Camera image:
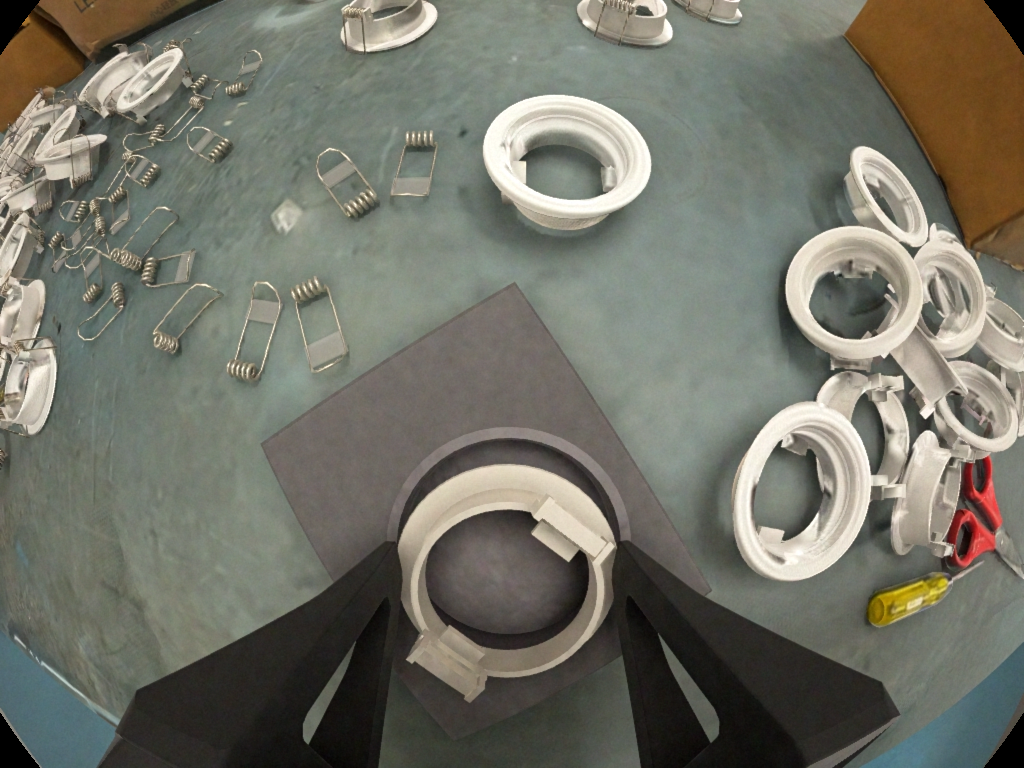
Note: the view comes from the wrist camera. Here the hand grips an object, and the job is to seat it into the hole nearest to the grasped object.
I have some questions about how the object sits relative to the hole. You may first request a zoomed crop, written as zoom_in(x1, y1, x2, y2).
zoom_in(290, 268, 790, 768)
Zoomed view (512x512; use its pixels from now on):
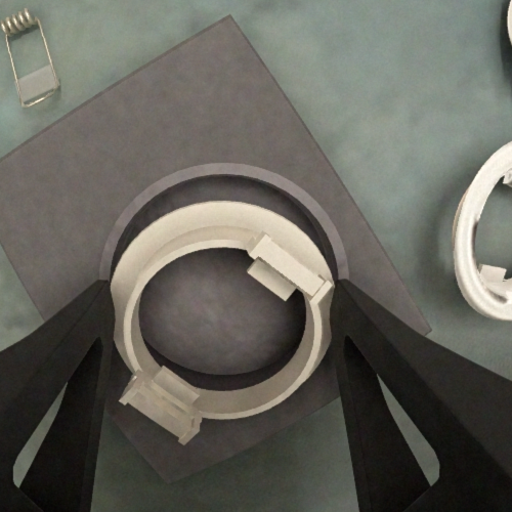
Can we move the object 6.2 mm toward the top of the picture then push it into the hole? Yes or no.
Yes. It's already straight, so go ahead.
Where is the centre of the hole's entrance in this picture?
[224, 289]
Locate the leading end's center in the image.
[222, 313]
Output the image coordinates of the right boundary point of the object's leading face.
[335, 309]
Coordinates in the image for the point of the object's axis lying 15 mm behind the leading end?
[222, 331]
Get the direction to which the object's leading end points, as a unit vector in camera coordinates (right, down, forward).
[-0.01, 0.15, 0.99]
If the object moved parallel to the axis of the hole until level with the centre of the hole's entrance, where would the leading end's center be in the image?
[222, 310]
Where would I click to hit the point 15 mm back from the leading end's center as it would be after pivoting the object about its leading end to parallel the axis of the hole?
[222, 330]
